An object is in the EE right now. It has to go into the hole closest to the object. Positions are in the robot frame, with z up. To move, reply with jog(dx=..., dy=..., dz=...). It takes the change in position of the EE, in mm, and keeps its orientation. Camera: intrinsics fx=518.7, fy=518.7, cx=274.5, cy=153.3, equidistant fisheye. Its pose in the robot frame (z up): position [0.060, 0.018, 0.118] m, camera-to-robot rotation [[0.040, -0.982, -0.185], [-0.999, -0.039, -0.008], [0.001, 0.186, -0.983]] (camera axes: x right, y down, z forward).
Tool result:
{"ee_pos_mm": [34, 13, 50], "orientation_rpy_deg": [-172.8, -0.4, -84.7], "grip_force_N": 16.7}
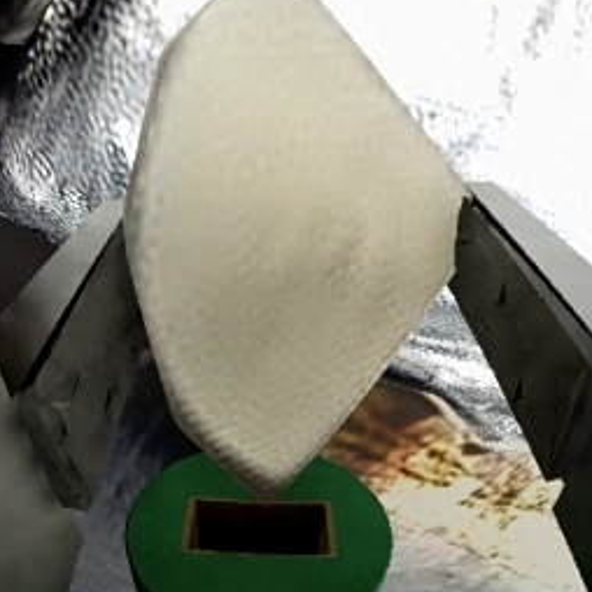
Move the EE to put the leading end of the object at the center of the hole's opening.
jog(dx=-13, dy=-1, dz=0)
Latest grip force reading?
16.7 N
